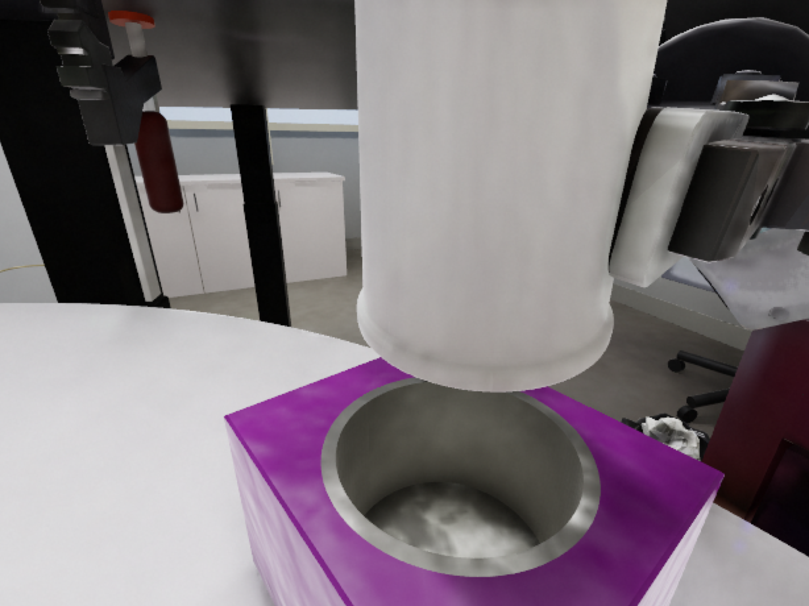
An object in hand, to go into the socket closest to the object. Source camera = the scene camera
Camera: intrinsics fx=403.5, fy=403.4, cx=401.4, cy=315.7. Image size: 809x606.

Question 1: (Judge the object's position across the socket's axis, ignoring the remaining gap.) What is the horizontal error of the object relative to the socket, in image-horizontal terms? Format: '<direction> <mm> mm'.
right 2.3 mm
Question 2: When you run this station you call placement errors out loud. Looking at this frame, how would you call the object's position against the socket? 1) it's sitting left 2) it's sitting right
2
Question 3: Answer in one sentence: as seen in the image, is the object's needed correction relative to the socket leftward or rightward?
Its needed correction is leftward.
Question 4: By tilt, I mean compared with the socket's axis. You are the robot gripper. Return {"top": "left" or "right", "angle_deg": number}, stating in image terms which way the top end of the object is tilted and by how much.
{"top": "left", "angle_deg": 2}
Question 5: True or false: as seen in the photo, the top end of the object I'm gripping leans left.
True
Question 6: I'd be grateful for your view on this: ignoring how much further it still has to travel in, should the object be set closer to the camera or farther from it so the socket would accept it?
closer
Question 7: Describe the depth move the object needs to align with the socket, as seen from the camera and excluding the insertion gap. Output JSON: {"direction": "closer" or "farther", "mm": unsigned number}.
{"direction": "closer", "mm": 3.6}
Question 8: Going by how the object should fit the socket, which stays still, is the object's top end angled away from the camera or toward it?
The top end is angled 10 degrees toward the camera.
